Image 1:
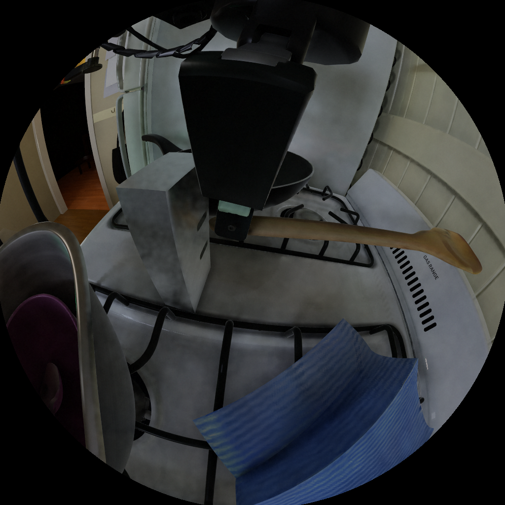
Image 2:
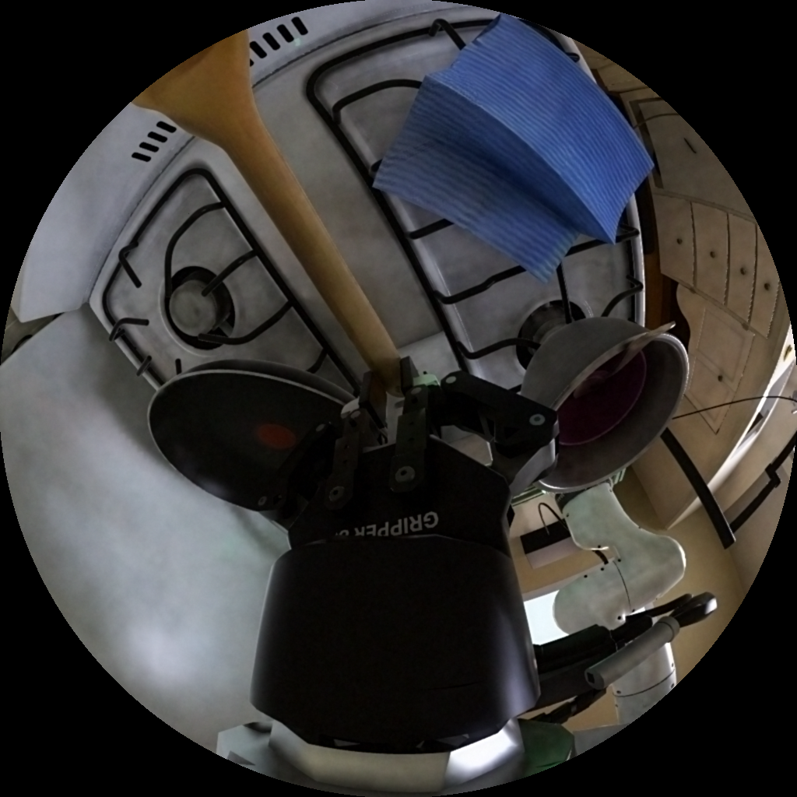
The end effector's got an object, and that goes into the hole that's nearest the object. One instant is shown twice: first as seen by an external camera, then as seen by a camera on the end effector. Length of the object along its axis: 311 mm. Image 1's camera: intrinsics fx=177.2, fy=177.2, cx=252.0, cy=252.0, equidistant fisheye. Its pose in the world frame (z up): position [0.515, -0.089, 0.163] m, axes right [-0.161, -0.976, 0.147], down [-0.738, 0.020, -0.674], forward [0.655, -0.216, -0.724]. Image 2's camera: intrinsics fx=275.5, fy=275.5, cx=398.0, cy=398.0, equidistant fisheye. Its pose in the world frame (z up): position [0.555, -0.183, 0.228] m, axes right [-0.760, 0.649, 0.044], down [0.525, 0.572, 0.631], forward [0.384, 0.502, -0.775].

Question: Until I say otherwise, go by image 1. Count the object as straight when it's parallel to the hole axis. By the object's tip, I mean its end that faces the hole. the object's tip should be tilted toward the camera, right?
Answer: yes
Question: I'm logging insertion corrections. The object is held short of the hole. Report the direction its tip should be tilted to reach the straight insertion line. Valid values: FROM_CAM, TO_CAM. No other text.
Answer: TO_CAM
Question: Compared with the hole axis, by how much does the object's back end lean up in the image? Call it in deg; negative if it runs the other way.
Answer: 8
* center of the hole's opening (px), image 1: (202, 220)
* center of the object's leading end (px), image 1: (209, 223)
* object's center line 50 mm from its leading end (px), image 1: (275, 225)
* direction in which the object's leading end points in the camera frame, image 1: [-0.99, -0.07, 0.12]
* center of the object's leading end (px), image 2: (403, 394)
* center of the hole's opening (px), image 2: (408, 401)
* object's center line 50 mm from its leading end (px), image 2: (371, 343)
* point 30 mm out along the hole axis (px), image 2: (390, 369)
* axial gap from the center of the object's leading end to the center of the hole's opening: 6 mm
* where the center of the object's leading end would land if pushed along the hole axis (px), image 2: (407, 400)
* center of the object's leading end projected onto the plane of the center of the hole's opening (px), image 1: (202, 221)
